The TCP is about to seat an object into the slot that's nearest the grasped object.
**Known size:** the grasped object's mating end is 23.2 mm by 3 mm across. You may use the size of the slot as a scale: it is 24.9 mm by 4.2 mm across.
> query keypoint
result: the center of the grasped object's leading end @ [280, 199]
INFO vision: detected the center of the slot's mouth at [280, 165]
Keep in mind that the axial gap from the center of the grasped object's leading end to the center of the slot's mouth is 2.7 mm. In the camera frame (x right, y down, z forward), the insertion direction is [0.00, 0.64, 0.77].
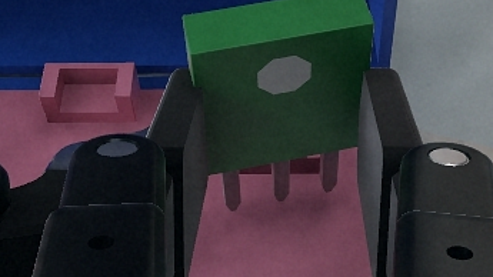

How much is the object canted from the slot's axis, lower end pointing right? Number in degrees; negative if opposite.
1
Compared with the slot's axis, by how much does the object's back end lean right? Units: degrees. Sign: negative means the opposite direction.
-1
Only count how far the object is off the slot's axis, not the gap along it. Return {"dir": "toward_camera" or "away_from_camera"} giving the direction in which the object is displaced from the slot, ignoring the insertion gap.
{"dir": "toward_camera"}
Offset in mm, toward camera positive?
10 mm
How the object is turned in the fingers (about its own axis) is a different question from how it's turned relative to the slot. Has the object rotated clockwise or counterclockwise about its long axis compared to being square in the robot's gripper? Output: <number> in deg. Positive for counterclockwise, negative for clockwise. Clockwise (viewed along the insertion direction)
14
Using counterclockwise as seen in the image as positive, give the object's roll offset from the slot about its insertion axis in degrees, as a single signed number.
12
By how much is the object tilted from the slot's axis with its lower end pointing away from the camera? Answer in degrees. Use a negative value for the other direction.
-3
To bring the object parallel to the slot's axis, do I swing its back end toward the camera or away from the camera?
Toward
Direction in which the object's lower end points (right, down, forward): [0.01, 0.69, 0.73]
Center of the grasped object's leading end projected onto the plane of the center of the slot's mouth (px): [280, 205]
